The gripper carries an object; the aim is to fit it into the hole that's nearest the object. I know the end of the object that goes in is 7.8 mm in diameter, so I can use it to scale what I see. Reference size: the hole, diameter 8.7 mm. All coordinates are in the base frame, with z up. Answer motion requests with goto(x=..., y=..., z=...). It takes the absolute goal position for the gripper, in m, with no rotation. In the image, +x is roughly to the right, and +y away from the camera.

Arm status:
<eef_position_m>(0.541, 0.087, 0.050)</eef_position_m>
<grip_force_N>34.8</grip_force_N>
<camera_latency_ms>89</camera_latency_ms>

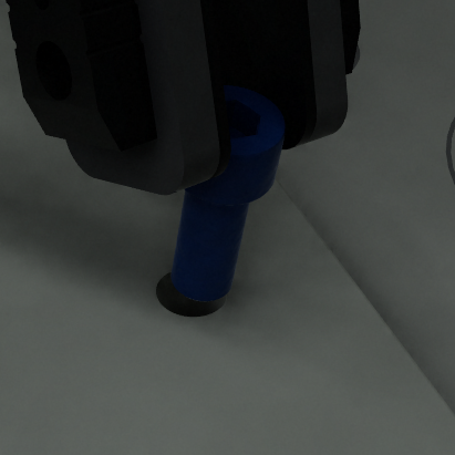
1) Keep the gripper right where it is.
goto(x=0.541, y=0.087, z=0.050)

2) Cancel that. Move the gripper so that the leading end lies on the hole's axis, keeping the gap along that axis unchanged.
goto(x=0.540, y=0.088, z=0.050)
